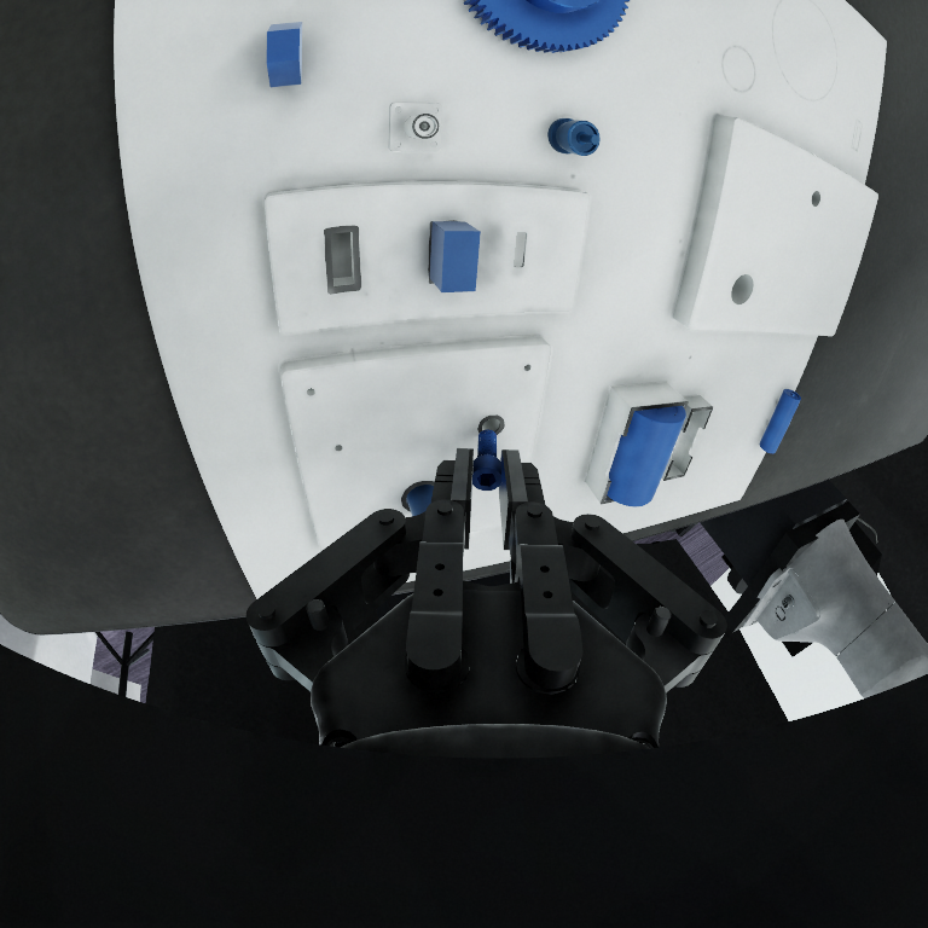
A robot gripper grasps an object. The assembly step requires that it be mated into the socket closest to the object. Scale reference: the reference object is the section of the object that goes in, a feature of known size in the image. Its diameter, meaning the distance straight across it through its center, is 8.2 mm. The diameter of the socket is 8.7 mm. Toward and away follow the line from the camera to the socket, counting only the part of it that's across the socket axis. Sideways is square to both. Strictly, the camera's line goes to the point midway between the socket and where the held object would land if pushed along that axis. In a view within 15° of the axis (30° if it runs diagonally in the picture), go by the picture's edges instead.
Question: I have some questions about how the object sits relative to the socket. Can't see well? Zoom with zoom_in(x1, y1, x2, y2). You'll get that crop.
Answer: zoom_in(420, 380, 550, 510)
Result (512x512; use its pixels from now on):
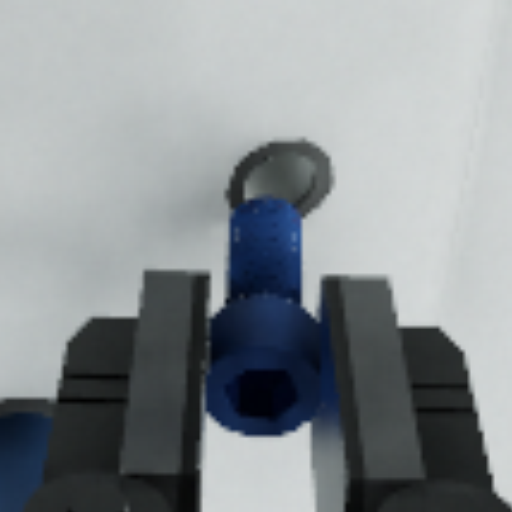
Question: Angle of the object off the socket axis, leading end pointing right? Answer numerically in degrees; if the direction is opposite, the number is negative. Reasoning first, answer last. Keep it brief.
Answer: Leading end at (264, 222)
20 mm back along its center line: (262, 338)
If it were straight, that would be at (326, 334)
The difference has a component of 57.9 px left
At about 9.62 px/mm, that's 57.9 / 9.62 = 6.0 mm
Its tail end leans asin(6.0 / 20) = 17° that way, so its leading end points right
Answer: 17
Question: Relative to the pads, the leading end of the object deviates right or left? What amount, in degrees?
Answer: 1° right
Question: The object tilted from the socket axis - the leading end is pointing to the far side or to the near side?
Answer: Far side
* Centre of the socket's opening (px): (280, 184)
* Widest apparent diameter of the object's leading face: 73 px
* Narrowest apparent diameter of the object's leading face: 57 px
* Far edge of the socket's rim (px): (294, 209)
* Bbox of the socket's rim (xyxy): [243, 153, 316, 214]
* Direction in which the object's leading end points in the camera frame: [0.05, -0.65, 0.76]
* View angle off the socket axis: 41°
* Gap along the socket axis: 5.6 mm
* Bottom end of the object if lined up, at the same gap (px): (297, 212)
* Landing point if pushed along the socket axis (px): (248, 193)
